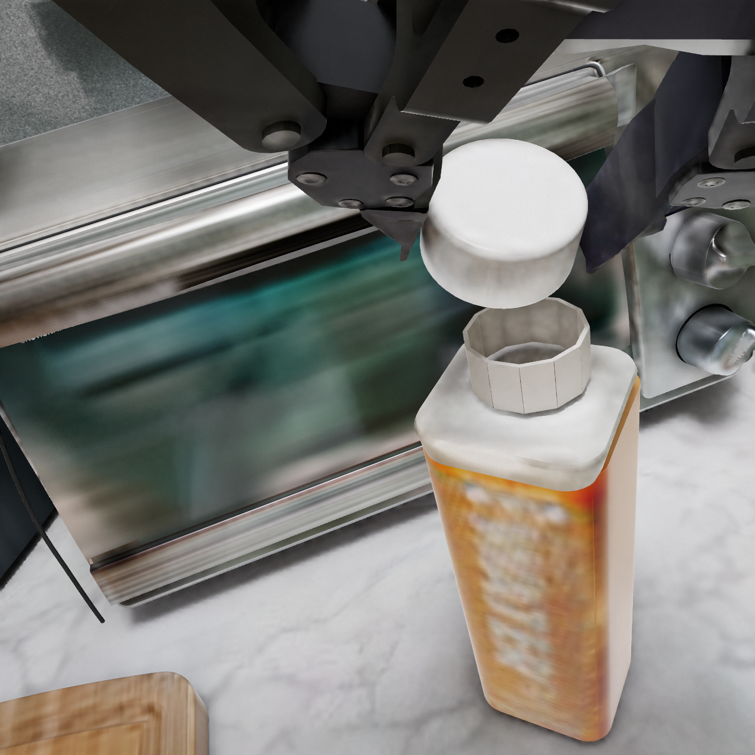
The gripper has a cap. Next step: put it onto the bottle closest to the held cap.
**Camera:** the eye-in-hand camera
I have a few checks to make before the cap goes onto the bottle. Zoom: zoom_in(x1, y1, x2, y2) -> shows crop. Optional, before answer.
zoom_in(330, 110, 660, 440)
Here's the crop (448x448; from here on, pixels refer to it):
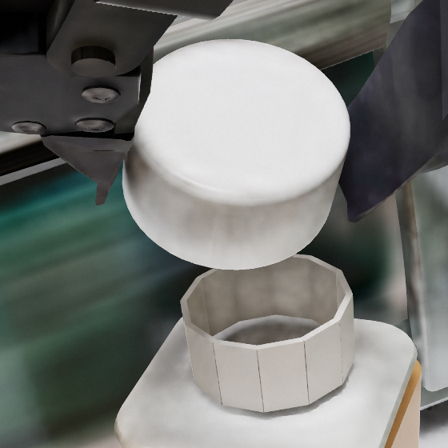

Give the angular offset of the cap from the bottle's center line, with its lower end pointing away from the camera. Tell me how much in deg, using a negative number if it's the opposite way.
22

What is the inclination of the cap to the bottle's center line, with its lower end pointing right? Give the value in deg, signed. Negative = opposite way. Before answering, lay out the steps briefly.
Lower end at [225, 188]
20 mm back along its center line: [241, 116]
If it were straight, that would be at [213, 95]
The difference has a component of 24.9 px right
At about 5.42 px/mm, that's 24.9 / 5.42 = 4.6 mm
Its back end leans asin(4.6 / 20) = 13° that way, so its lower end points left
Answer: -13

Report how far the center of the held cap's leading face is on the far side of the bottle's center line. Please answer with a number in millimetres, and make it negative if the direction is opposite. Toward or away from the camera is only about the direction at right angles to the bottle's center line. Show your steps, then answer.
Lower end at [225, 188], bottle at [264, 297]
Gap along the axis ≈ 27.4 mm
Pushed straight on, it lands at [239, 299]
Its miss has a component of 1.3 px away from the camera
Scale that way ≈ 2.58 px/mm
Offset = 1.3 / 2.58 = 0.5 mm
Answer: 0.5

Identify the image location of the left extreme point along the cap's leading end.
[120, 188]

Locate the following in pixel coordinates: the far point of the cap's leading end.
[226, 113]

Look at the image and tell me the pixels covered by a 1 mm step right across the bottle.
4.7

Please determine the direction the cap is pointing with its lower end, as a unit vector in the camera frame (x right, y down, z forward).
[0.00, 0.51, 0.86]

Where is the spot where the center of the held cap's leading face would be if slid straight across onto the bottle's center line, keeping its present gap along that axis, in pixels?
[252, 186]
